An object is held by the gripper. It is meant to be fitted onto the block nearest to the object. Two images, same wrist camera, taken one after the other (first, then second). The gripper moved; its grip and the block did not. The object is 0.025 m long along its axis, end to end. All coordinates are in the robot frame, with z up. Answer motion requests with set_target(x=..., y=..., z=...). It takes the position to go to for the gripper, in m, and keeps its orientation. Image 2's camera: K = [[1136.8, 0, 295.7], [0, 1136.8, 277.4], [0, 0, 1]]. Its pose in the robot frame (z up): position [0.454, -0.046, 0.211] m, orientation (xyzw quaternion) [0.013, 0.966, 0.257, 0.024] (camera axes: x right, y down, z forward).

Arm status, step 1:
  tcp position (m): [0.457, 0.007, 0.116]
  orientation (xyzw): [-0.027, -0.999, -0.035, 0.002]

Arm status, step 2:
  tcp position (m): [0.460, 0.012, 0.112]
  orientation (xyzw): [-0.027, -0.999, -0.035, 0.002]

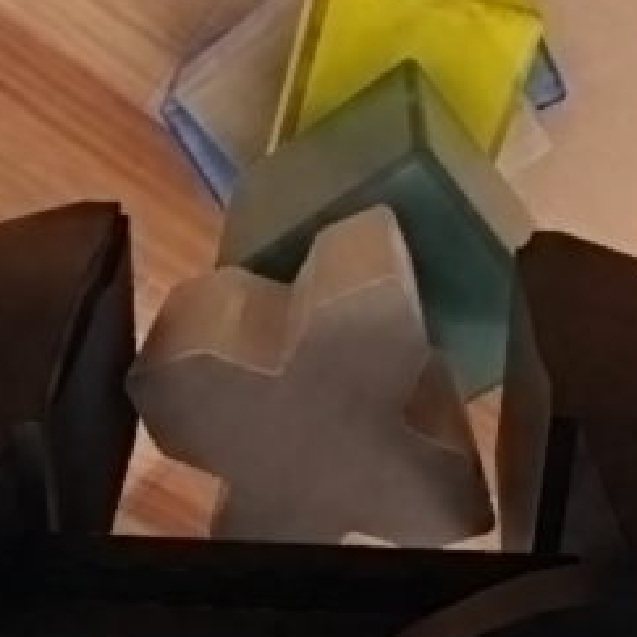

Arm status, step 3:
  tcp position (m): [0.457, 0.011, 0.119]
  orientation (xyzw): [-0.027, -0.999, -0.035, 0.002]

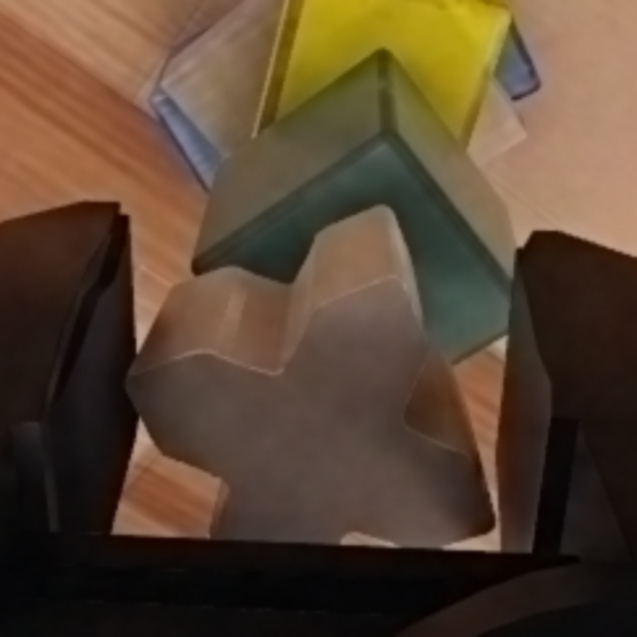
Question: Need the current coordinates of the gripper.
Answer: [0.457, 0.011, 0.119]
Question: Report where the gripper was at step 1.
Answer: [0.457, 0.007, 0.116]
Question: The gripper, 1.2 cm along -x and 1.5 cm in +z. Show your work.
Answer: Now at [0.457, 0.011, 0.119]
Move by [-0.012, 0.000, 0.015]
x: 0.457 - 0.012 = 0.445
y: 0.011 + 0.000 = 0.011
z: 0.119 + 0.015 = 0.134
Answer: set_target(x=0.445, y=0.011, z=0.134)
